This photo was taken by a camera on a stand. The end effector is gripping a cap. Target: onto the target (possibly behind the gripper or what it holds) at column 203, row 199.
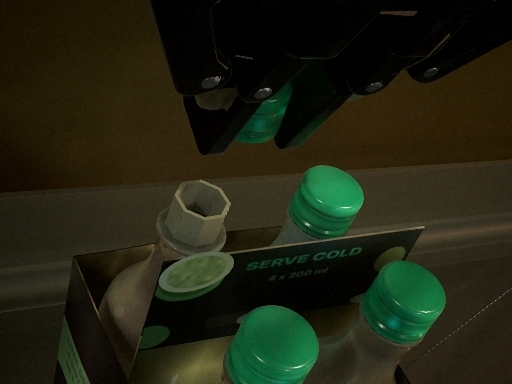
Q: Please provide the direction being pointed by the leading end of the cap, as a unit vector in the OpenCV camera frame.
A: [-0.28, 0.70, 0.65]
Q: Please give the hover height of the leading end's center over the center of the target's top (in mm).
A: 35 mm
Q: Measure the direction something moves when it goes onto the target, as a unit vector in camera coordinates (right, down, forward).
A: [-0.31, 0.71, 0.63]
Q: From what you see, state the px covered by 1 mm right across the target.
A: 2.9
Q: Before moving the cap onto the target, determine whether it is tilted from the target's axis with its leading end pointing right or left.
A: right
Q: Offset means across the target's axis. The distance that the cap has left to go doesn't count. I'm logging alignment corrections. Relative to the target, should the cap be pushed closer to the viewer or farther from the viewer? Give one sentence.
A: It should be pushed closer to the viewer.
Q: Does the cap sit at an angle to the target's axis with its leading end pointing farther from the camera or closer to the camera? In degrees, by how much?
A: farther, 1°
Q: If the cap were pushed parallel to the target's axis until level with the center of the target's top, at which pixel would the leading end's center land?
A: (211, 195)
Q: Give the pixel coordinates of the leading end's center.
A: (241, 118)
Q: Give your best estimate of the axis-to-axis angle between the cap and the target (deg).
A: 2°
